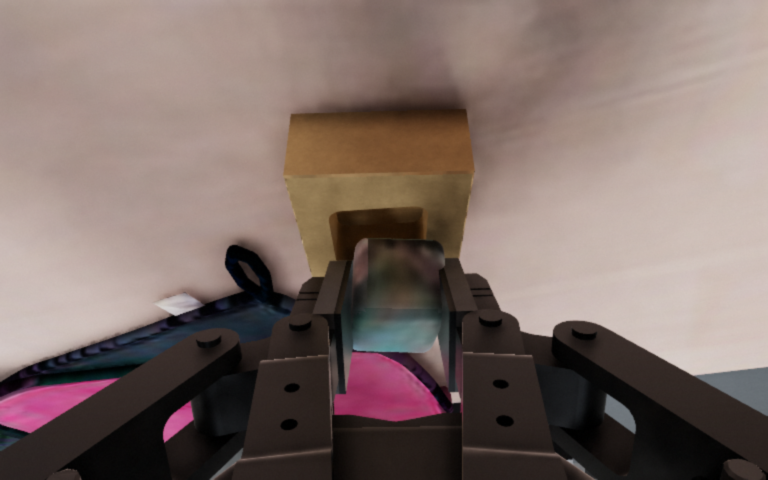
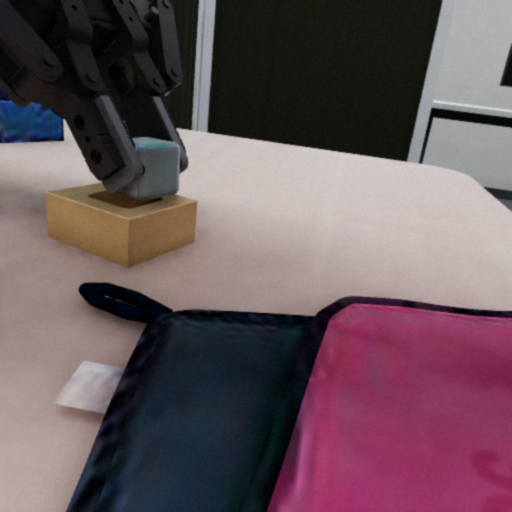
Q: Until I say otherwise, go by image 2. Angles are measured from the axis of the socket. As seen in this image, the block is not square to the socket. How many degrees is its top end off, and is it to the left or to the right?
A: 2.3 degrees, to the left
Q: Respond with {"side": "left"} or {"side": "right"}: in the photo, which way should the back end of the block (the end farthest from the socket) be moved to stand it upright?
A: {"side": "right"}
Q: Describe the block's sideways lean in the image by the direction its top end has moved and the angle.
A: Left, 2.3°
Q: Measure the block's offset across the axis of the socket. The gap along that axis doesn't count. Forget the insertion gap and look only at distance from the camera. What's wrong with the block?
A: Too close to the camera.
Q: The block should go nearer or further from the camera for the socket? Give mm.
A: Further, 2.2 mm.
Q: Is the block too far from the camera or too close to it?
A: Too close to the camera, by 2.2 mm.
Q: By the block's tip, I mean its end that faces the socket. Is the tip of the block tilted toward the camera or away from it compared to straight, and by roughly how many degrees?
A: Toward the camera, 1.9°
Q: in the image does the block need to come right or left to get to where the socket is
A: left
